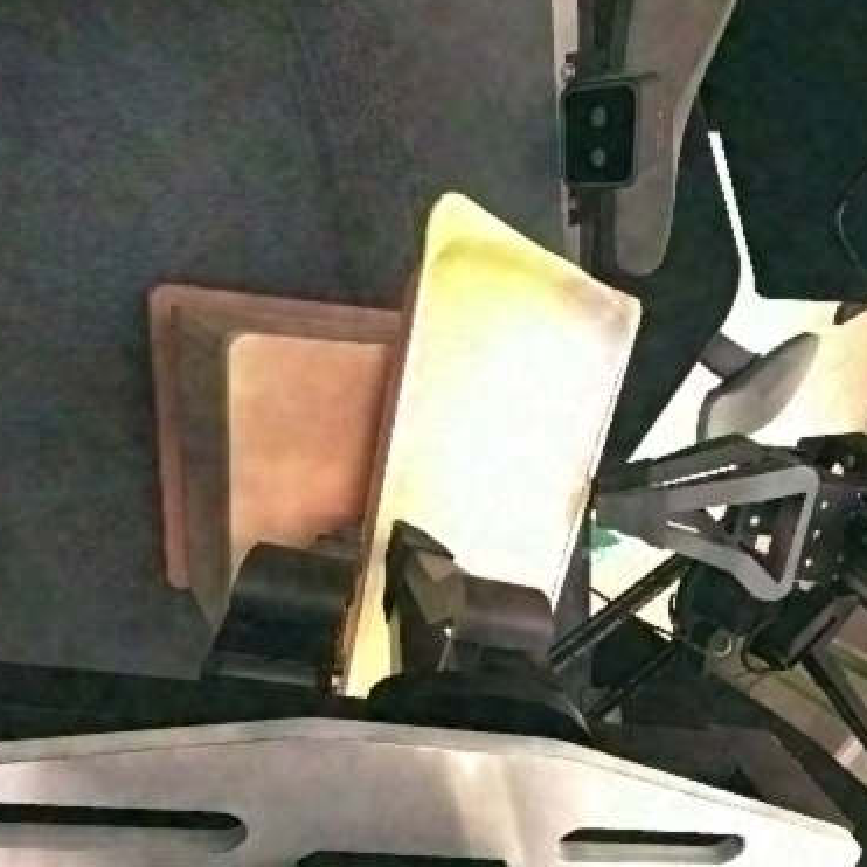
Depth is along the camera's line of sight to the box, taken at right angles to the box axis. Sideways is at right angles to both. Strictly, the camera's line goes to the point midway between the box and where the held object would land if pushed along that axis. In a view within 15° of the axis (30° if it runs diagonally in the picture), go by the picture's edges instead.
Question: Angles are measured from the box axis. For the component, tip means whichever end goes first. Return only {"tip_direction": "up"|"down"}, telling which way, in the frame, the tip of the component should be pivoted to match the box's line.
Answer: {"tip_direction": "up"}
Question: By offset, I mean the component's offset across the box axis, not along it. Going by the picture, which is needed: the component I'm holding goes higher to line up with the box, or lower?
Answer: lower
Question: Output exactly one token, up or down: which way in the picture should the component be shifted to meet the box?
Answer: down
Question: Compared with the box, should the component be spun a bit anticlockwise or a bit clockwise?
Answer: anticlockwise
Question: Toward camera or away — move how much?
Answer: 10 mm toward the camera.
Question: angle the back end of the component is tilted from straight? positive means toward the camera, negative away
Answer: -8°
